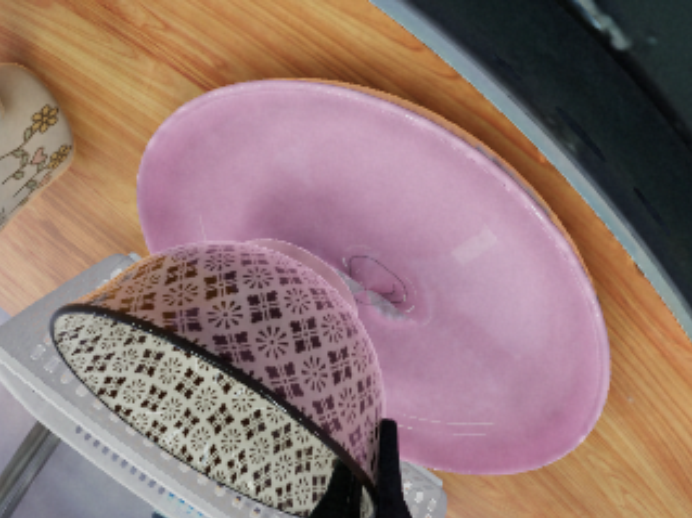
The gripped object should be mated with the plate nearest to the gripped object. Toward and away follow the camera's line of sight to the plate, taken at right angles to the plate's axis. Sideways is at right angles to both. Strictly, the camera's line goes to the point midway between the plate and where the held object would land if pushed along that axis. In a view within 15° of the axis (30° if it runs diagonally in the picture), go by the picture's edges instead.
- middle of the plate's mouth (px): (340, 330)
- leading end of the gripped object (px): (292, 292)
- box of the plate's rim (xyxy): [142, 90, 600, 470]
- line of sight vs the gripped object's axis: 57 degrees
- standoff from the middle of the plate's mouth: 3.8 mm
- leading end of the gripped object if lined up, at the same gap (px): (335, 337)
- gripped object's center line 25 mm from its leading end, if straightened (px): (254, 343)
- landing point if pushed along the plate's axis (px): (298, 284)
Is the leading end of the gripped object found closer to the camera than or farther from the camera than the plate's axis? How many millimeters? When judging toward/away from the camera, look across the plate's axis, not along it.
9.1 mm closer
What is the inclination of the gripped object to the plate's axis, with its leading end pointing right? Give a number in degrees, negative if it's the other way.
-4
